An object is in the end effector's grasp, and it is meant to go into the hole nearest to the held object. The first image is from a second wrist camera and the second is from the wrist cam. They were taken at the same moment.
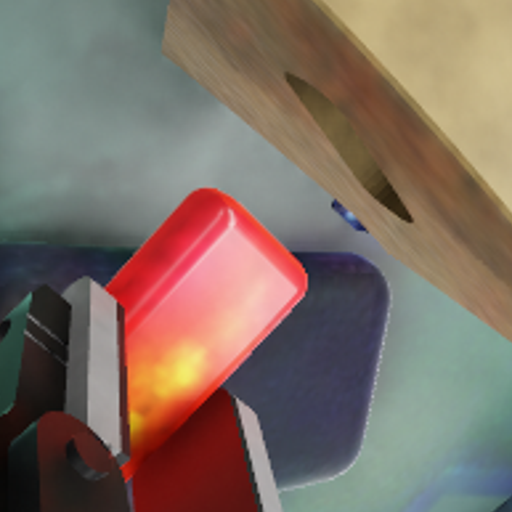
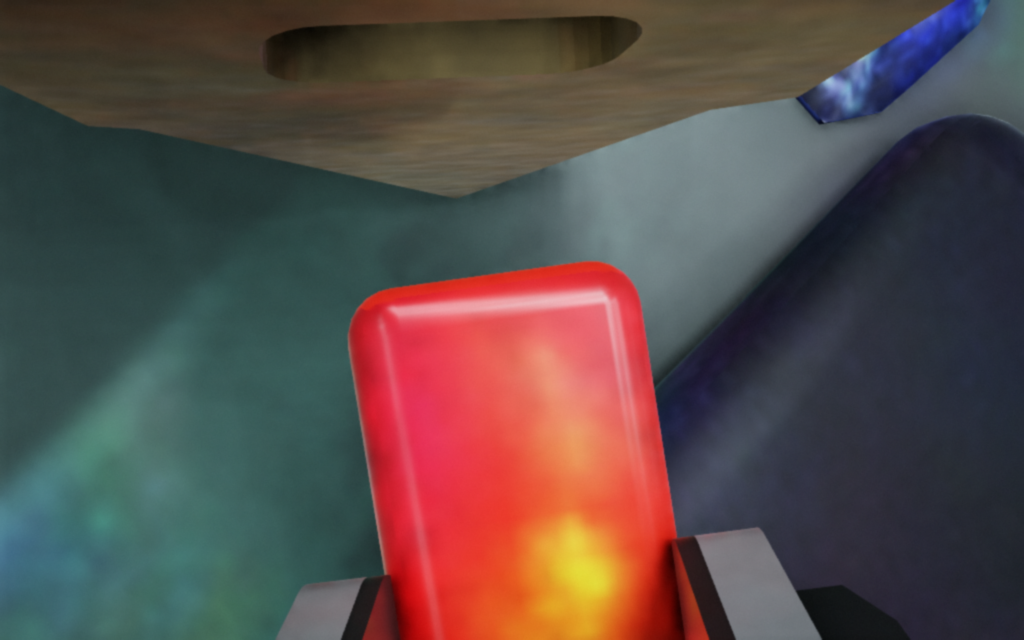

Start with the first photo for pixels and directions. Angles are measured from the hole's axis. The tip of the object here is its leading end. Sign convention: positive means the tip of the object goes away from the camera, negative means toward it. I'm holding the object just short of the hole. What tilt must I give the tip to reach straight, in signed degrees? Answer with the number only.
3

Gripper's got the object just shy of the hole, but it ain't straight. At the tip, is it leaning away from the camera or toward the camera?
Toward
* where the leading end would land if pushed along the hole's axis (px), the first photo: [346, 153]
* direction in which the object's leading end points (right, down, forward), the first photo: [0.67, -0.74, -0.05]
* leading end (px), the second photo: [483, 274]
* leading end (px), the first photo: [265, 228]

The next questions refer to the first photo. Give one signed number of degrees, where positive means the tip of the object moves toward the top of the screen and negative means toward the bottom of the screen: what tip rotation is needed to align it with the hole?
-5
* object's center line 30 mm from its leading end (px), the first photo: [136, 368]
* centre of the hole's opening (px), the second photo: [447, 52]
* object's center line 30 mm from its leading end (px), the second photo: [539, 625]

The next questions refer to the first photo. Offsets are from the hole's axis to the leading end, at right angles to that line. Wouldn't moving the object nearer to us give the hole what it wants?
Yes

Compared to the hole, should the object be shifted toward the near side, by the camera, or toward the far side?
Toward the near side, 3.8 mm.
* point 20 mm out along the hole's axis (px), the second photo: [460, 304]
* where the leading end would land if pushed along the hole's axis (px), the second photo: [472, 62]
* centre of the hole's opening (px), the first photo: [350, 149]
